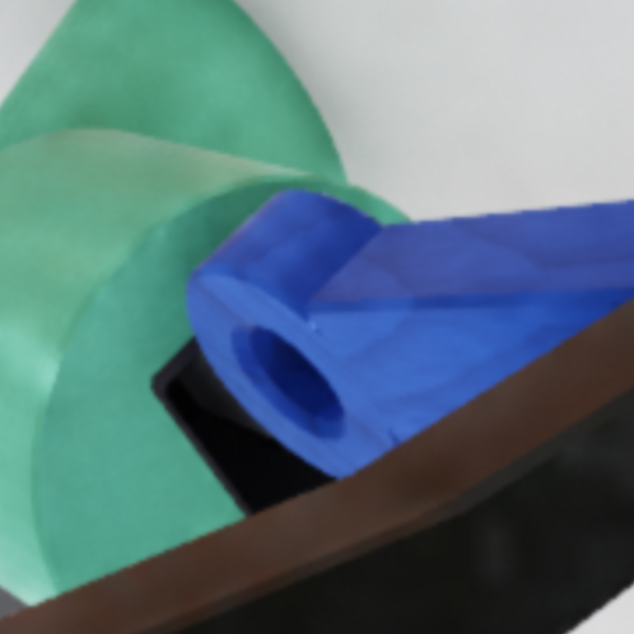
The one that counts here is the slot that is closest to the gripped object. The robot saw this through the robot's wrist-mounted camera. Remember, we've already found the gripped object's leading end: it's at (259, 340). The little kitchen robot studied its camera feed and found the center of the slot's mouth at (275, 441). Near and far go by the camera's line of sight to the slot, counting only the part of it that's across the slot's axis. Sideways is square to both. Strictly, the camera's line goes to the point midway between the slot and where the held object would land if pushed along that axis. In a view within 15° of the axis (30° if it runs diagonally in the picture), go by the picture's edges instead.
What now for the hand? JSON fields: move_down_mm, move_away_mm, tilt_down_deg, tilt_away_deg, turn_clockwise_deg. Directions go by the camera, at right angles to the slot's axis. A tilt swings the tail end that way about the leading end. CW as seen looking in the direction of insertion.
{"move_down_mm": 7.2, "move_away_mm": 8.0, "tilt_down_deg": 10, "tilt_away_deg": 7, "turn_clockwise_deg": -3}
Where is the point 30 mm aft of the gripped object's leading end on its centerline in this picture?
(478, 336)
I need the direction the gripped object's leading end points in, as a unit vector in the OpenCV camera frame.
[-0.48, 0.06, 0.87]
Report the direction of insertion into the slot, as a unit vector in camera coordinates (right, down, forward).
[-0.52, -0.14, 0.84]
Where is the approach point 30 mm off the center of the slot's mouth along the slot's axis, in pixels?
(500, 537)
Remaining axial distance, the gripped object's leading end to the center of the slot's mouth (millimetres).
4.0 mm
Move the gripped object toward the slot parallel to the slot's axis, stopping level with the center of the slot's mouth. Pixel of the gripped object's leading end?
(233, 330)
